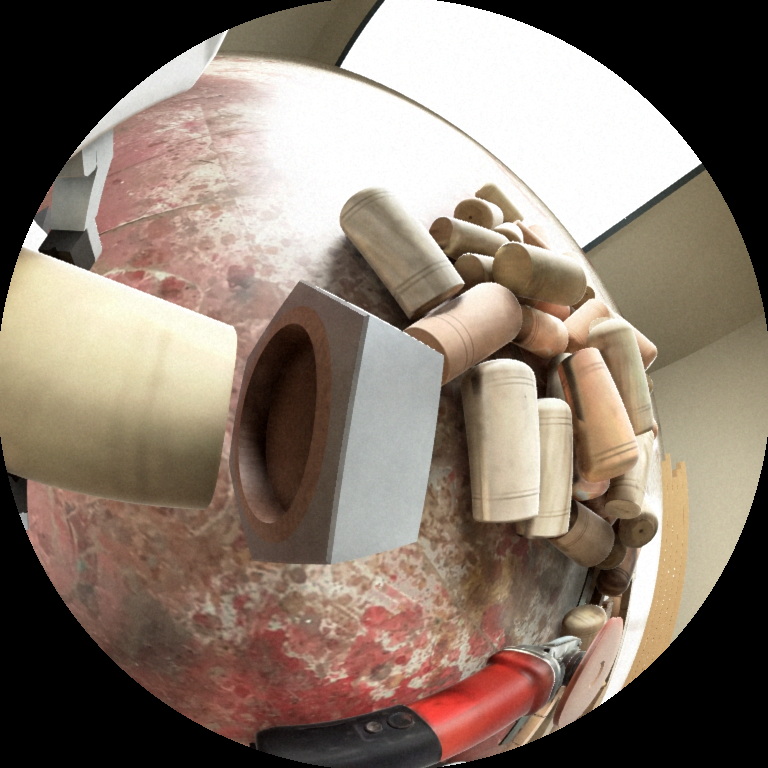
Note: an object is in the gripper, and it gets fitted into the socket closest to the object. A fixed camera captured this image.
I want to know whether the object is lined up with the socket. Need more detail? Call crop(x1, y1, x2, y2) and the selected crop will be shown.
crop(10, 260, 390, 640)
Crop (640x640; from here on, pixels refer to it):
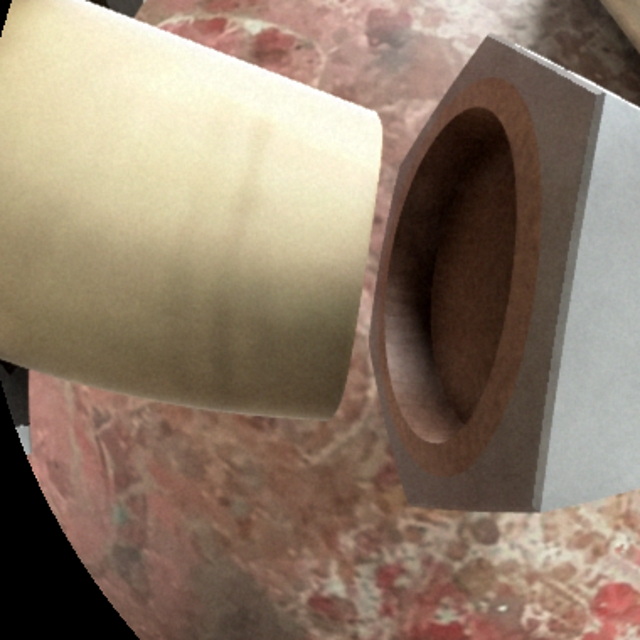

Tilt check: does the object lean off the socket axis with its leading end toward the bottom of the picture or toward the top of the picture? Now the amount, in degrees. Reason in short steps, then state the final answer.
Leading end at [339, 263]
30 mm back along its center line: [188, 227]
If it were straight, that would be at [187, 227]
The difference has a component of 0.2 px toward the top of the picture
At about 5.94 px/mm, that's 0.2 / 5.94 = 0.0 mm
Its rear end leans asin(0.0 / 30) = 0° that way
Final answer: 0°

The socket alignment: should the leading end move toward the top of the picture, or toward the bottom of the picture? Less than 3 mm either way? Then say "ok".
ok

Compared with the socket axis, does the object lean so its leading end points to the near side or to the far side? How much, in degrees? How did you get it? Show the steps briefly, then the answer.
If it were straight, the object would be seen about 82° from end-on
It's seen about 82° from end-on
Its rear end leans 82 - 82 = 0°
Final answer: 0°

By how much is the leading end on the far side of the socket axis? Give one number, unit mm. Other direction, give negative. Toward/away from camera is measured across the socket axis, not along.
11.1

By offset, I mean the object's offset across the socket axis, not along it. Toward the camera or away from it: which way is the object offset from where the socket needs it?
Away

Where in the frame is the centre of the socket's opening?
[429, 269]

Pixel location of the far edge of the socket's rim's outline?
[388, 263]

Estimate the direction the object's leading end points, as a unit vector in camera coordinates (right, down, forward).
[0.70, 0.23, 0.67]

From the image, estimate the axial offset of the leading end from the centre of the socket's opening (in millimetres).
14.5

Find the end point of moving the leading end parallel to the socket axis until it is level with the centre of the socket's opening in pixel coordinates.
[409, 277]
